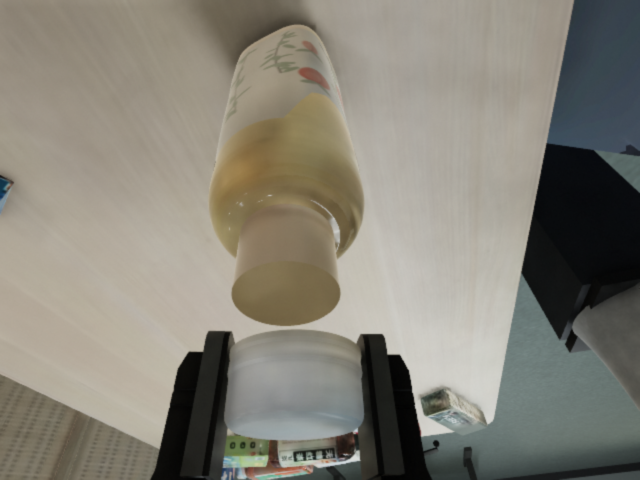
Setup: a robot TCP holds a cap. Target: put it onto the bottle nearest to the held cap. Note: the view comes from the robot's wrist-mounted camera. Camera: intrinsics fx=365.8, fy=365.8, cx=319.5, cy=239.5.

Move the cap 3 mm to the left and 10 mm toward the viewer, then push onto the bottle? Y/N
No. Swing the cap's back end 8 deg toward the viewer, pivoting on its leading end. Then make that move, and push it straight on.
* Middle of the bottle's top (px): (286, 297)
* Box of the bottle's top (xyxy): [231, 260, 340, 326]
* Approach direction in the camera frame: [-0.05, -0.71, 0.70]
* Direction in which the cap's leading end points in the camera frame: [-0.03, -0.80, 0.60]
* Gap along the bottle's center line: 15 mm
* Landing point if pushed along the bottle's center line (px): (295, 314)
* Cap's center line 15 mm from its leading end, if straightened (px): (296, 404)
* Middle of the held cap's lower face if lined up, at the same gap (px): (286, 339)
